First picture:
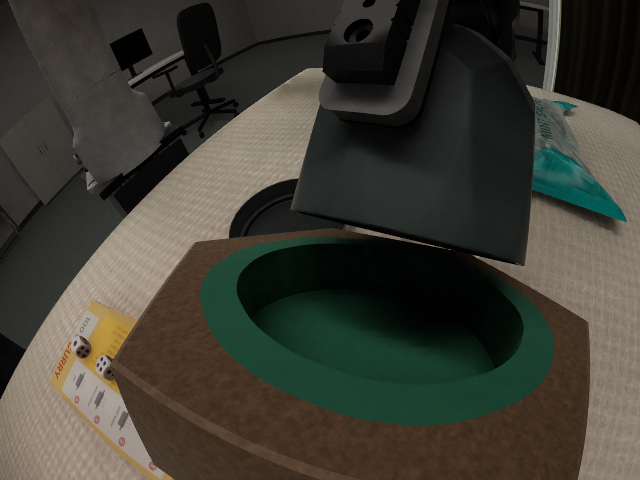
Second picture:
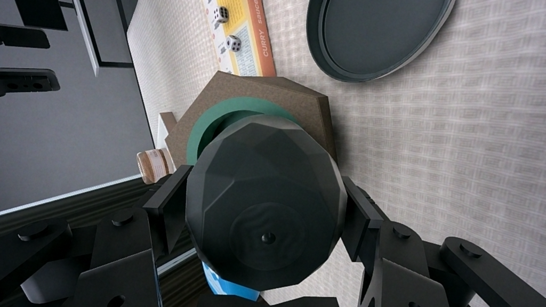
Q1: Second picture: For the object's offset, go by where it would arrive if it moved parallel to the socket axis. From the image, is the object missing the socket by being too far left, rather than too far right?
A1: No
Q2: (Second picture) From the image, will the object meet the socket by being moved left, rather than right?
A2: Yes
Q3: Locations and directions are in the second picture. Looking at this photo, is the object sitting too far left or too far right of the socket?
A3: It's sitting too far right.
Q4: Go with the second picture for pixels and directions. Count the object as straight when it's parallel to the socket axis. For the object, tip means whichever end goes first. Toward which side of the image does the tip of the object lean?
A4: Left
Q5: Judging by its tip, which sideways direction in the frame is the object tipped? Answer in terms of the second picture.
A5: Left
